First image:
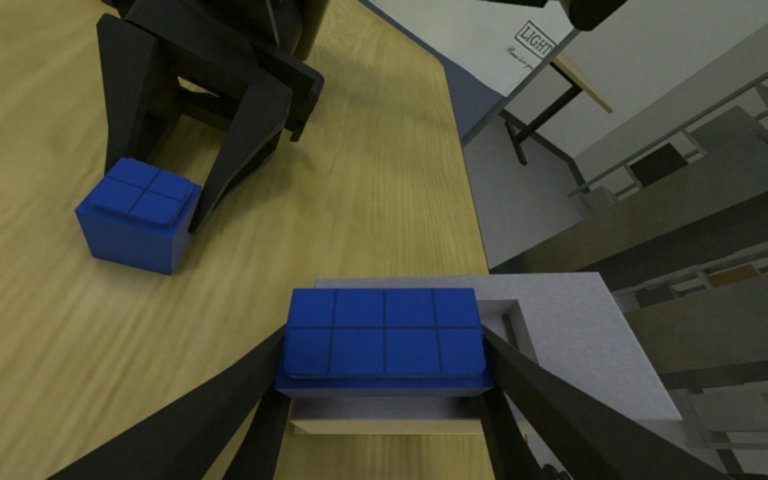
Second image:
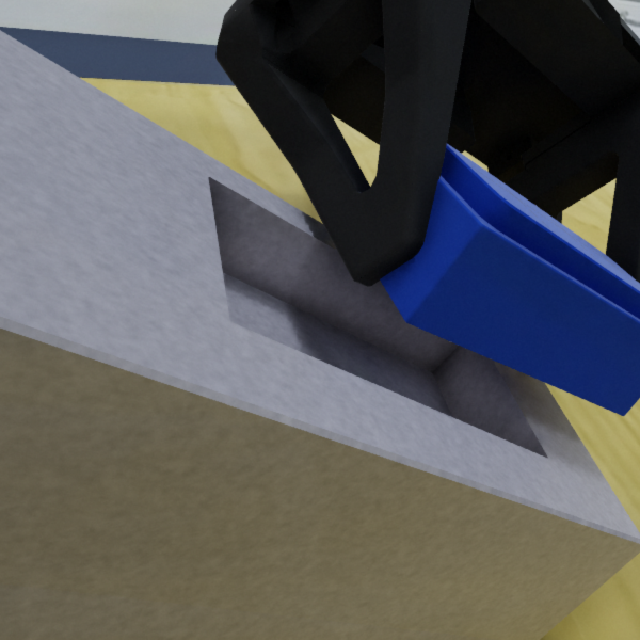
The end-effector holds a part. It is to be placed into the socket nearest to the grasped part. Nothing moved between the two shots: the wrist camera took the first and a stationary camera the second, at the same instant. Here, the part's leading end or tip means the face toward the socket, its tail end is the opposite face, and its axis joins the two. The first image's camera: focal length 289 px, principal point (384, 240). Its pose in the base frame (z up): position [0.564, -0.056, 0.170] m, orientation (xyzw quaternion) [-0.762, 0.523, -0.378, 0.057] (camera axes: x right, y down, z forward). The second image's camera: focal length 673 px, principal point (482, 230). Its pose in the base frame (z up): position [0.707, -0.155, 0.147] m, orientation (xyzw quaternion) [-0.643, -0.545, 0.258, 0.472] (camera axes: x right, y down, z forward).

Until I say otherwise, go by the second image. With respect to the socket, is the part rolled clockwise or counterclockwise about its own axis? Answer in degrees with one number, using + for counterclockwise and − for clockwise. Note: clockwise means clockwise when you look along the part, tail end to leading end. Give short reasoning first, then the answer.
Across its leading end, its midline runs from (460, 284) to (533, 378)
Matched to the socket, that would run from (460, 284) to (532, 377)
So it's rolled about 1° counterclockwise
Final answer: 1
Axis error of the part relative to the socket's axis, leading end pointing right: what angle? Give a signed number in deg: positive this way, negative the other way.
6
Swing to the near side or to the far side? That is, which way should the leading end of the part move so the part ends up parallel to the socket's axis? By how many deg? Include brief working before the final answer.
If it were straight, the part would be seen about 76° from end-on
It's seen about 76° from end-on
Its tail end leans 76 - 76 = 0°
Final answer: 0°
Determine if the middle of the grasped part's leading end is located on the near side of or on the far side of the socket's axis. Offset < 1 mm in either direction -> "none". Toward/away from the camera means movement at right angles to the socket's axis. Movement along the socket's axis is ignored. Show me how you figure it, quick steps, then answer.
The second image: leading end at (493, 327), socket at (390, 327)
The first image: leading end at (383, 349), socket at (444, 341)
Let g be the gap along the axis, d the offset away from the second image's camera, and s the offset to the right in the second image
s ≈ 13.6 mm
In the second image it looks 14.1 mm out along the axis: 0.94 g + 0.35 d - 0.02 s = 14.1
In the first image it looks -10.2 mm out along the axis: 0.38 g - 0.86 d + 0.34 s = -10.2
Solving: g = 7.6 mm, d = 20.6 mm
Final answer: far side
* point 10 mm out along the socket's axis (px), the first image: (447, 331)
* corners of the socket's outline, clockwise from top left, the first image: (362, 302), (517, 299), (548, 390), (356, 392)
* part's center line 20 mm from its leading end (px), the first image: (384, 332)
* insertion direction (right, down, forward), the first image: [0.05, 0.65, 0.76]
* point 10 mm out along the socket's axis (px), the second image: (429, 287)
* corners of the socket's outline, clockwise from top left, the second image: (208, 175), (475, 330), (548, 458), (230, 321)
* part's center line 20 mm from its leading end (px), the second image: (555, 249)
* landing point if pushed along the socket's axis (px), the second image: (467, 353)
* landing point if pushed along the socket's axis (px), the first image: (384, 356)
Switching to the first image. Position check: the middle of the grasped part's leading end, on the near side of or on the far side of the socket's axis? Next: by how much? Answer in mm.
near side, 9.0 mm
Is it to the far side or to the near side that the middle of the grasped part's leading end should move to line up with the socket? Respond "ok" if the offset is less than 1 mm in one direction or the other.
far side
